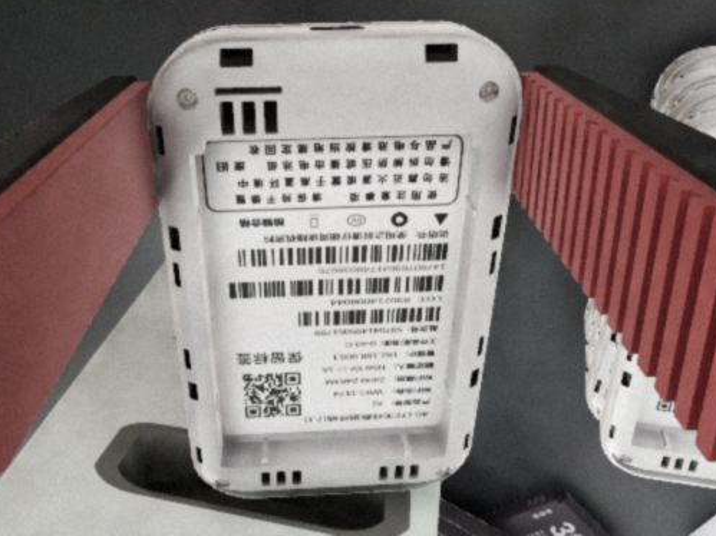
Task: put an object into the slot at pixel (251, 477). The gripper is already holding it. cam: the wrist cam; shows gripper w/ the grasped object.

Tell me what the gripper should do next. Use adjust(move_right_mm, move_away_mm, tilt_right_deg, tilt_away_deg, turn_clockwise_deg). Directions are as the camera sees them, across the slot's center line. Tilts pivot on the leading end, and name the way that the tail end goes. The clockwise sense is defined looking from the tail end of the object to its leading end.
adjust(-19.3, 3.6, 1, 1, 16)
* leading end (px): (330, 479)
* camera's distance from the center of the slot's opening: 18.1 cm
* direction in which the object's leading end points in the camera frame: [0.01, 0.88, 0.48]
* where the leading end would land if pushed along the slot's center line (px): (330, 487)
